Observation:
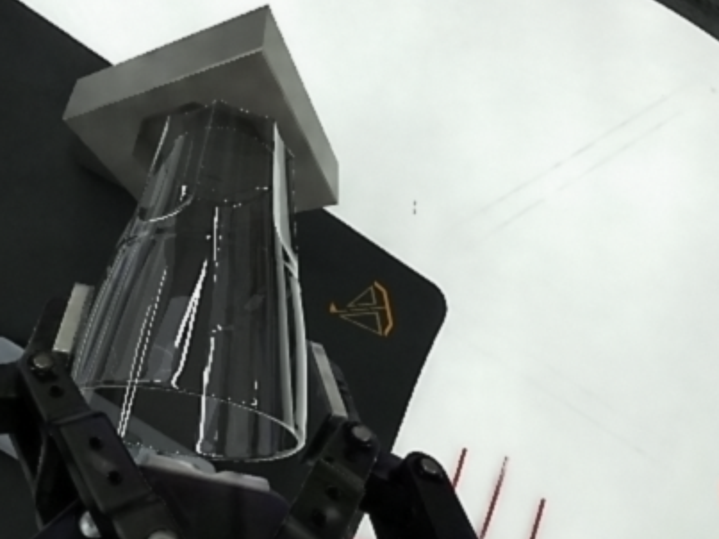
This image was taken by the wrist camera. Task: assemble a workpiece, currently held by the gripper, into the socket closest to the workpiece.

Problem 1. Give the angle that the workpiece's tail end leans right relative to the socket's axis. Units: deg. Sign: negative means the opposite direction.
0
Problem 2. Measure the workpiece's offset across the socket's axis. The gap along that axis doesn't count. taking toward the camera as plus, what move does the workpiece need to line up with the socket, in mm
-12.6 mm
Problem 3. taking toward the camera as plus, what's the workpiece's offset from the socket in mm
+12.6 mm
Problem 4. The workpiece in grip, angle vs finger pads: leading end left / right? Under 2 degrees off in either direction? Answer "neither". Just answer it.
neither
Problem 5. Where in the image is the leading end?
(223, 152)
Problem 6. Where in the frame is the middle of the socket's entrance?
(201, 157)
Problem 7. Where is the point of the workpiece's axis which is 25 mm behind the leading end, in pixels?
(216, 196)
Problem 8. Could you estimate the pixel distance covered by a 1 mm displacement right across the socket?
2.2
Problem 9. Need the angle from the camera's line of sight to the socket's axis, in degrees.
48 degrees
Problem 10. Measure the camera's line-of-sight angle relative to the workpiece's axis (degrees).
47 degrees
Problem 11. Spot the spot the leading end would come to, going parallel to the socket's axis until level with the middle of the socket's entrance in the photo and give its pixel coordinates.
(225, 142)
